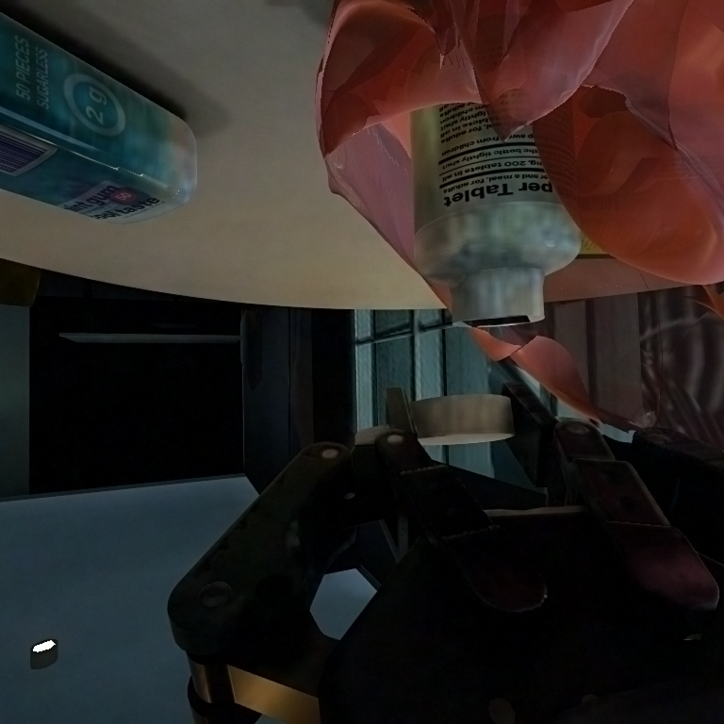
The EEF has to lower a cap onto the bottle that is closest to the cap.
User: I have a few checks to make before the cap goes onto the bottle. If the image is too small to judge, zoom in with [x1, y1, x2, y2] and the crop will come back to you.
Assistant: [260, 200, 570, 510]
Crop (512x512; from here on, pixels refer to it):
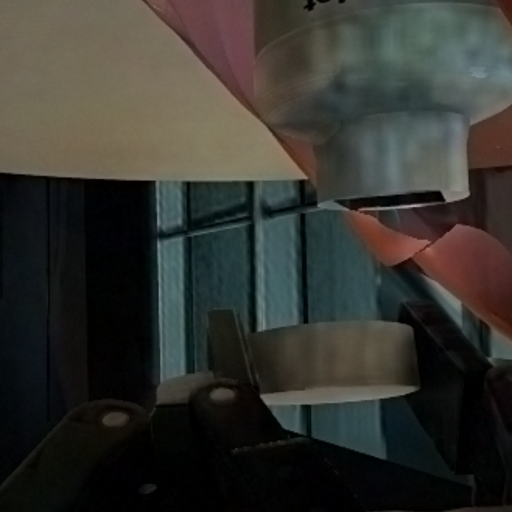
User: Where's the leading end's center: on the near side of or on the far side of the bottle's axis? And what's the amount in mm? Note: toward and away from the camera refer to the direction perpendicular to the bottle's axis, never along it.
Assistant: Hard to tell from this view: somewhere between 3 mm to the near side and 9 mm to the far side. I'd look again from closer, or from another side.
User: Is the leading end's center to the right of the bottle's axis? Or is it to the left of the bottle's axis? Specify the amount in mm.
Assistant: left, 16 mm
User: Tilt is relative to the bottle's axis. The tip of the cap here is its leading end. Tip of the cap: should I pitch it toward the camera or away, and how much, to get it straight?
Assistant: Toward, 12°
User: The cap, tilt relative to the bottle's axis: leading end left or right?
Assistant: left
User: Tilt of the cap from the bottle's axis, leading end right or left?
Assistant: left
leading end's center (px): [321, 338]
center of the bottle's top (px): [391, 201]
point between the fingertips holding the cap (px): [316, 343]
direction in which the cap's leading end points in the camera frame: [-0.05, -0.96, 0.27]
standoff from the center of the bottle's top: 29 mm
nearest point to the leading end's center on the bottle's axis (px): [397, 338]
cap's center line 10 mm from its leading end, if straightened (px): [323, 383]
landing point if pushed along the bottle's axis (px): [315, 208]
